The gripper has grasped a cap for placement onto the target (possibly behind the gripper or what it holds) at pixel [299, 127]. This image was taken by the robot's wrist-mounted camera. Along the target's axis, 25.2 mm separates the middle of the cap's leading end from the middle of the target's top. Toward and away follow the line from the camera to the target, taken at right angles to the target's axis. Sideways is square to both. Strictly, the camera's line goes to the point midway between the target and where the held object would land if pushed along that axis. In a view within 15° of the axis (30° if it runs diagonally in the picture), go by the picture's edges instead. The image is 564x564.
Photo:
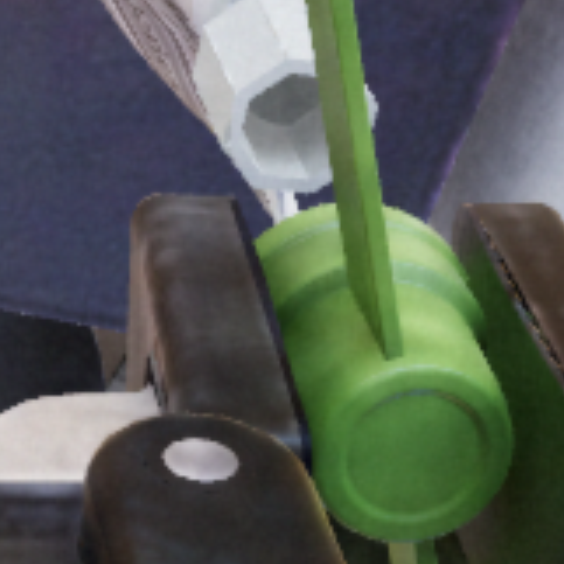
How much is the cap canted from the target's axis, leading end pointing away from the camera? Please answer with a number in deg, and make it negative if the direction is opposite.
7
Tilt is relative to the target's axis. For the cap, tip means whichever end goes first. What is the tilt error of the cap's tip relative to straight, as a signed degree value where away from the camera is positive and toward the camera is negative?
+7°
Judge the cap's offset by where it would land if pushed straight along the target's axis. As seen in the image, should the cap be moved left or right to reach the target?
Right
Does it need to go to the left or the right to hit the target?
right
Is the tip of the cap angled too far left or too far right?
Too far left
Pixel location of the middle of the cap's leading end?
(338, 318)
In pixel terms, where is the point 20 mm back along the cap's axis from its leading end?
(418, 459)
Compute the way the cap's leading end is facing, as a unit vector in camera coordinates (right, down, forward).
[-0.07, -0.39, 0.92]
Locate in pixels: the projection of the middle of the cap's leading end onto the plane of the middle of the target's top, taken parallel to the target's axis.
(260, 143)
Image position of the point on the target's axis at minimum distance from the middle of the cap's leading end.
(381, 300)
